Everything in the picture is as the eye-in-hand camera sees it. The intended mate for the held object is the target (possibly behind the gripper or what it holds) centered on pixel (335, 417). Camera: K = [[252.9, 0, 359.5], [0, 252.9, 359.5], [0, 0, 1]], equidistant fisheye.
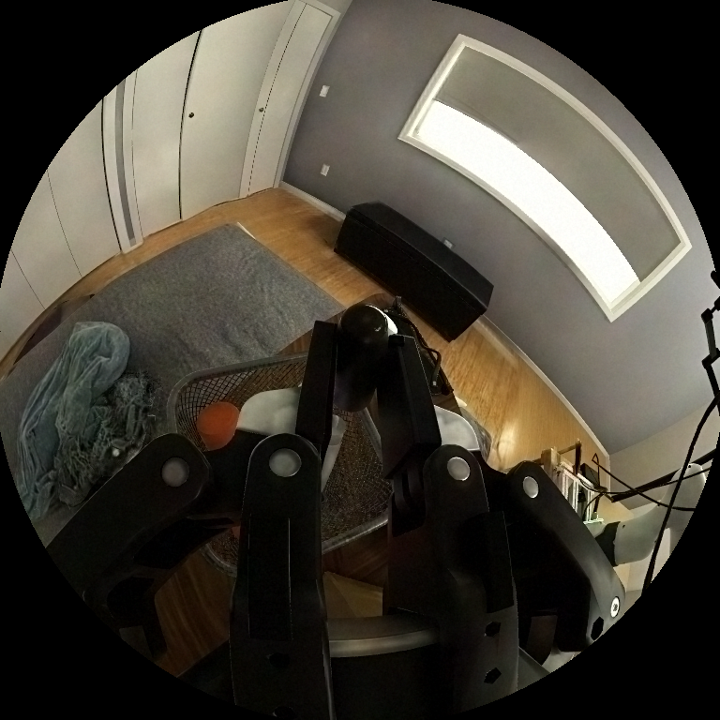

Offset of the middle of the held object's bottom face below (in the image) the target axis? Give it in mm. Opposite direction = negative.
-2.3

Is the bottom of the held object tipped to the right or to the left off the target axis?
right

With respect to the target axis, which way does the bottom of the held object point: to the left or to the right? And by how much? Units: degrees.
right, 12°

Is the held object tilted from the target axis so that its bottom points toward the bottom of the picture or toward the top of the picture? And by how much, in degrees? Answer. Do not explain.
up, 5°

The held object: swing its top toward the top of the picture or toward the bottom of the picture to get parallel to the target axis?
up
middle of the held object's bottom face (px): [351, 391]
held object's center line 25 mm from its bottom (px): [356, 365]
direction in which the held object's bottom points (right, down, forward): [-0.10, 0.46, 0.88]
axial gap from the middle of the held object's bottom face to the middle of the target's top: 28.1 mm
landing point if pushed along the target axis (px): [336, 413]
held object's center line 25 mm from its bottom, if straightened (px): [372, 361]
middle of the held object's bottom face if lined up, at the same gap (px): [350, 396]
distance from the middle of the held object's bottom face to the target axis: 2.3 mm
